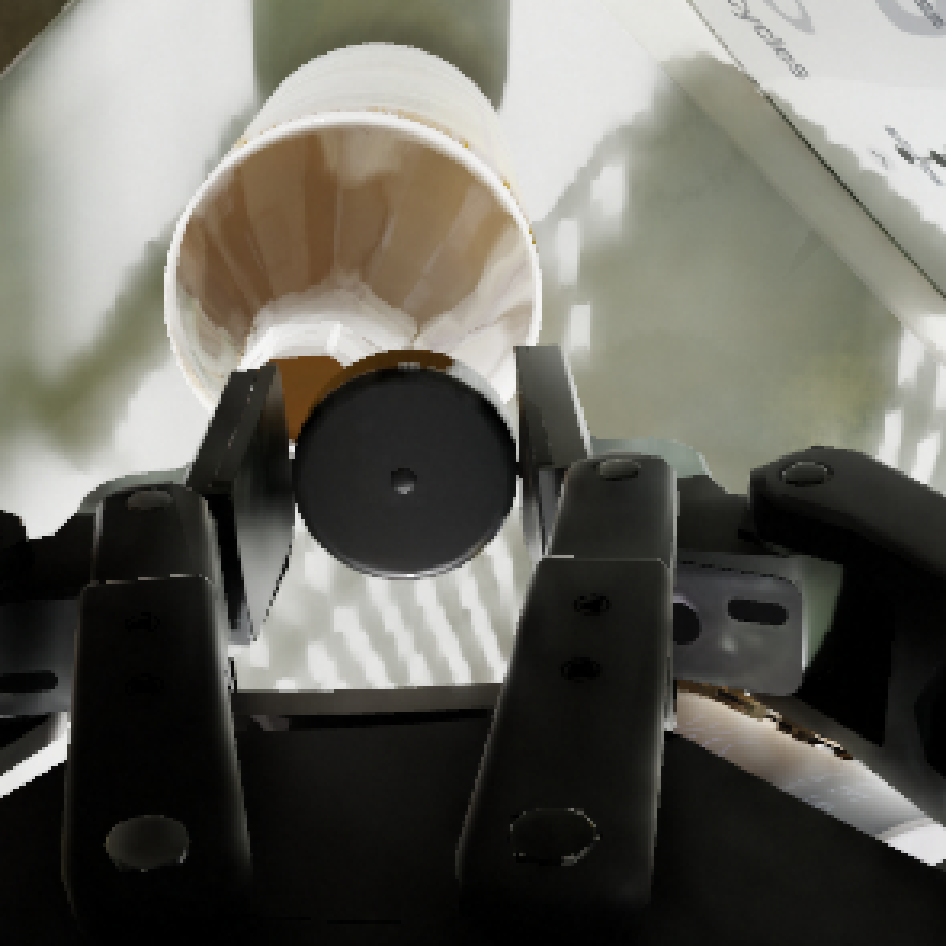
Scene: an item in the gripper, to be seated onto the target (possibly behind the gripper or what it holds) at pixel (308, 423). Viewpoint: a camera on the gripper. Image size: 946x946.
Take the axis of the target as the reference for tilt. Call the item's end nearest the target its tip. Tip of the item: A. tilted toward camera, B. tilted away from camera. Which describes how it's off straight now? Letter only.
B
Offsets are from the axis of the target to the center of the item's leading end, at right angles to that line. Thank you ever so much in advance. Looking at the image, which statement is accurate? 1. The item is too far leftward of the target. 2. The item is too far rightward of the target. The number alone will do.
2
